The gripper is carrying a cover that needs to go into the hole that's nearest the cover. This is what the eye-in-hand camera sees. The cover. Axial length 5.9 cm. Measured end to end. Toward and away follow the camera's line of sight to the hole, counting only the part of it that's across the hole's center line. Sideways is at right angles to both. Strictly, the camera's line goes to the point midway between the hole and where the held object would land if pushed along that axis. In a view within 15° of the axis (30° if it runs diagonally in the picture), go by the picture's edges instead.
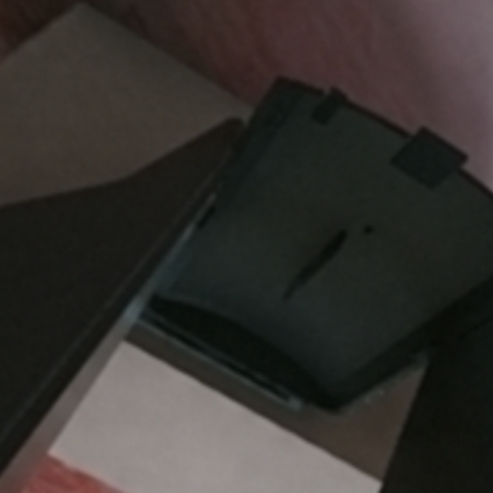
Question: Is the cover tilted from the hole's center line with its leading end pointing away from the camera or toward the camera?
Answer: away
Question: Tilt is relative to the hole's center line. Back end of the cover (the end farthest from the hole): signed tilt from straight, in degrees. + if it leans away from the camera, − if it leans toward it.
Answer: -13°
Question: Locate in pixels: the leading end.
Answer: x=245, y=345
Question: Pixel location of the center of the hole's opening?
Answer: x=194, y=319
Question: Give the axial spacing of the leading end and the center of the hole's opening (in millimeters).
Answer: 3 mm
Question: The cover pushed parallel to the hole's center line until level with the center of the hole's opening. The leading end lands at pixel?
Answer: x=237, y=356
